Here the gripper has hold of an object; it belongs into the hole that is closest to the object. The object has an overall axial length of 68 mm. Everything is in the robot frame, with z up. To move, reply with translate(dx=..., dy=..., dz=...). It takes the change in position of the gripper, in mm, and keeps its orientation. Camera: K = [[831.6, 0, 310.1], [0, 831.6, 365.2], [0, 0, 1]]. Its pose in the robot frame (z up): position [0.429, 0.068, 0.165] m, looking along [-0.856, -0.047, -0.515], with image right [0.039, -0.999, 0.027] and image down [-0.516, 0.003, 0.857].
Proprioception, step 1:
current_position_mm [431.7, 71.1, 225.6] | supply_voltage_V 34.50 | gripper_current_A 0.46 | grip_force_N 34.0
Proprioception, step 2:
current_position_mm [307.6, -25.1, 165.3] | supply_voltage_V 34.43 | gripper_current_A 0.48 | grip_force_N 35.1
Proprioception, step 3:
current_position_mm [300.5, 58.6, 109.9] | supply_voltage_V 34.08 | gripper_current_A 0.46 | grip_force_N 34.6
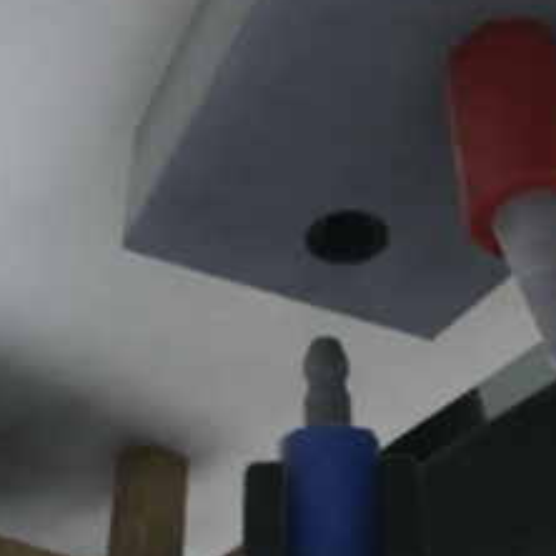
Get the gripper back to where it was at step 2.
translate(dx=7.1, dy=-83.7, dz=55.4)

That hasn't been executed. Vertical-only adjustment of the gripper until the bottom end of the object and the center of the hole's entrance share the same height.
translate(dx=0.0, dy=0.0, dz=-18.0)
